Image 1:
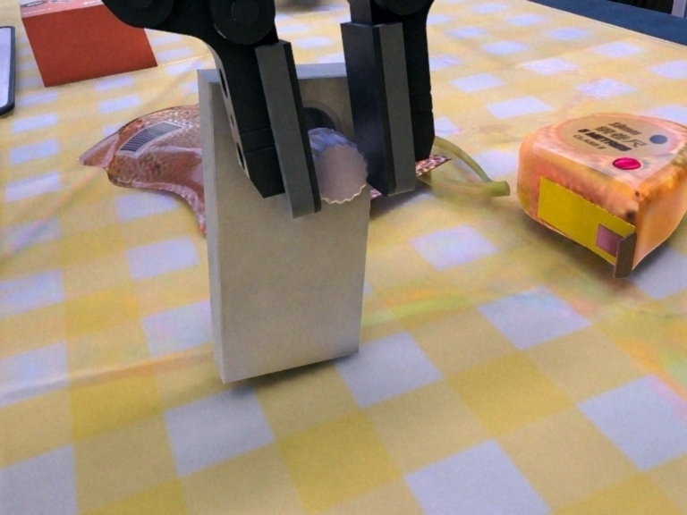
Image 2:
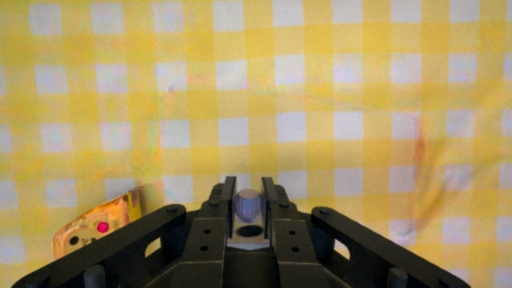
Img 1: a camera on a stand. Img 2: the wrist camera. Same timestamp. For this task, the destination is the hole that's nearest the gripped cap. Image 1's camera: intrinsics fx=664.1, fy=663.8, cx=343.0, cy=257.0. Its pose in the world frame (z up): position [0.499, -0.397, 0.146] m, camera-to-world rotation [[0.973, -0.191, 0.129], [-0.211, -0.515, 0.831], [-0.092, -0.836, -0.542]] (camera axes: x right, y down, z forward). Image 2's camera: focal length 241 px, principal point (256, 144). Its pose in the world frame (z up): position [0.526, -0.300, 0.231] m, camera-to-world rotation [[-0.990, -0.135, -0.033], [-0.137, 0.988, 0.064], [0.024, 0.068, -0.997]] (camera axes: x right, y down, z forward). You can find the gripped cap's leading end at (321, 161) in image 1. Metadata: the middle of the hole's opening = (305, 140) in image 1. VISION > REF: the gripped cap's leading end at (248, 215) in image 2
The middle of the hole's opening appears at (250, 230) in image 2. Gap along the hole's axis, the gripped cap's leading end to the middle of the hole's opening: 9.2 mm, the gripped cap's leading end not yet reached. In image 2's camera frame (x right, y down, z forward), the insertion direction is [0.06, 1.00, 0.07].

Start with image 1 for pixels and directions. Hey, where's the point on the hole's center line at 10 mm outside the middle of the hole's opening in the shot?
(319, 153)

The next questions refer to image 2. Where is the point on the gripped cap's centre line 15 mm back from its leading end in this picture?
(248, 195)

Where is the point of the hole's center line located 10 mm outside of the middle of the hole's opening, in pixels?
(249, 215)

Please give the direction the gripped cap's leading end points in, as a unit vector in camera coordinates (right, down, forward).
[-0.03, 0.96, 0.28]

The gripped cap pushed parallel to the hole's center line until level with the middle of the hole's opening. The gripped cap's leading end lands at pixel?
(249, 229)

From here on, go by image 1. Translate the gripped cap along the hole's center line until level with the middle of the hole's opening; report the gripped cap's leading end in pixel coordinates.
(308, 149)

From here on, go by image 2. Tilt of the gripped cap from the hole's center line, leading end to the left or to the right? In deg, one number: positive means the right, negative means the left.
-4

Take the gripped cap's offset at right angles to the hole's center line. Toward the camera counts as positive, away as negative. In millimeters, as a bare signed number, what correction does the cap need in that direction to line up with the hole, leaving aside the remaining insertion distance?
2.7

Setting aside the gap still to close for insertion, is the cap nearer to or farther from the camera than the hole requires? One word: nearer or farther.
farther

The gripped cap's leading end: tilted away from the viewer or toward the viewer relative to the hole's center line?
Away

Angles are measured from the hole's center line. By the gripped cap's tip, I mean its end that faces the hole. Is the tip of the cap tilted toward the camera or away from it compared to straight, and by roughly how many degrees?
Away from the camera, 13°
